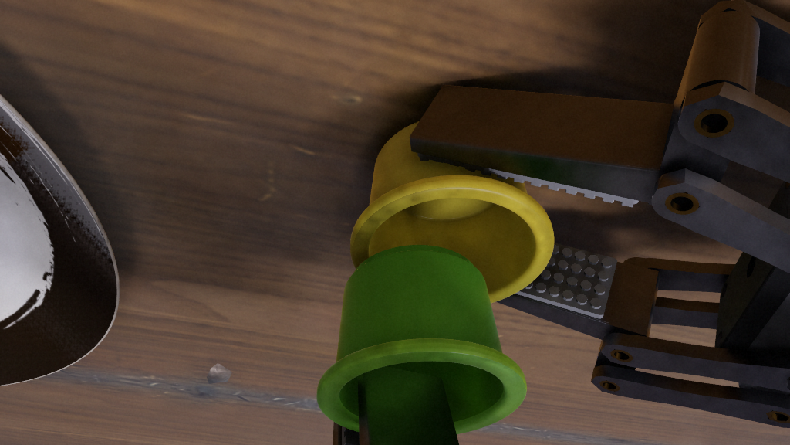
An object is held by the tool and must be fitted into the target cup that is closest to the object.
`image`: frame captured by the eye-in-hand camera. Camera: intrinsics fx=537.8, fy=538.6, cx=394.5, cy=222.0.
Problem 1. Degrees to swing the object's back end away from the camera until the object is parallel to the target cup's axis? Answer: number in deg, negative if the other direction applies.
0

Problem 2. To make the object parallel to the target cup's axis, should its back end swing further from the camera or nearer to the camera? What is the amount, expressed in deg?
0 degrees

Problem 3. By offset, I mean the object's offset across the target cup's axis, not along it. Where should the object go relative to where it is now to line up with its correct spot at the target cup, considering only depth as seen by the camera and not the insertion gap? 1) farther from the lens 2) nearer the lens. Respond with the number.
2

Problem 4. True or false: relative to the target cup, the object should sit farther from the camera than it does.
False

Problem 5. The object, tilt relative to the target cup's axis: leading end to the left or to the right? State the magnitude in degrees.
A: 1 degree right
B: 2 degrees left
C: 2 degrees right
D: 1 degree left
B

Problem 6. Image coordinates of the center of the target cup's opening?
[450, 257]

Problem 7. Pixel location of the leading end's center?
[414, 284]

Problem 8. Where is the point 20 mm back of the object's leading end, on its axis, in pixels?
[418, 348]

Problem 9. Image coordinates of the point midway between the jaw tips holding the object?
[388, 409]

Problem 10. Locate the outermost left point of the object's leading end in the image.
[350, 288]

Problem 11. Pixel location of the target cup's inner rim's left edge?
[367, 261]

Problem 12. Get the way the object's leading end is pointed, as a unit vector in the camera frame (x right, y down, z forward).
[-0.03, -0.75, 0.66]

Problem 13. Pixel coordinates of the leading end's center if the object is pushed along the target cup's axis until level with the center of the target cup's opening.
[414, 279]
